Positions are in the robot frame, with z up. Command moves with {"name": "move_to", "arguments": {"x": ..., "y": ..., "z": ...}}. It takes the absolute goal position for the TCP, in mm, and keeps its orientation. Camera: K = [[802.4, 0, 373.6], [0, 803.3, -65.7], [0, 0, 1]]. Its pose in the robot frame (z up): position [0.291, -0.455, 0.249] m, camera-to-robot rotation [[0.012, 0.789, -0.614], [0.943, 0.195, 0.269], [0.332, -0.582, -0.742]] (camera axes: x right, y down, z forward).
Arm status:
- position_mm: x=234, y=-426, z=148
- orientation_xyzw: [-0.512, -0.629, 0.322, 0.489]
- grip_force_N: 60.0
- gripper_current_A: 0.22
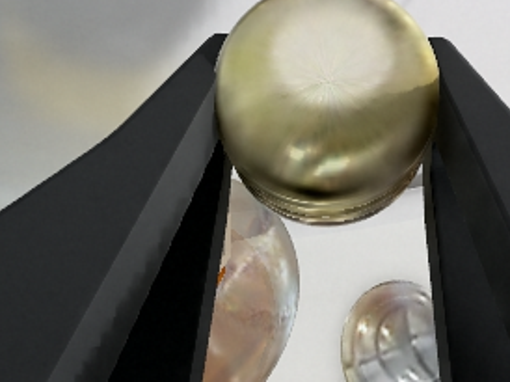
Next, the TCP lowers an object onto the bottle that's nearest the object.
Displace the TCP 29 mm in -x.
{"name": "move_to", "arguments": {"x": 205, "y": -426, "z": 148}}
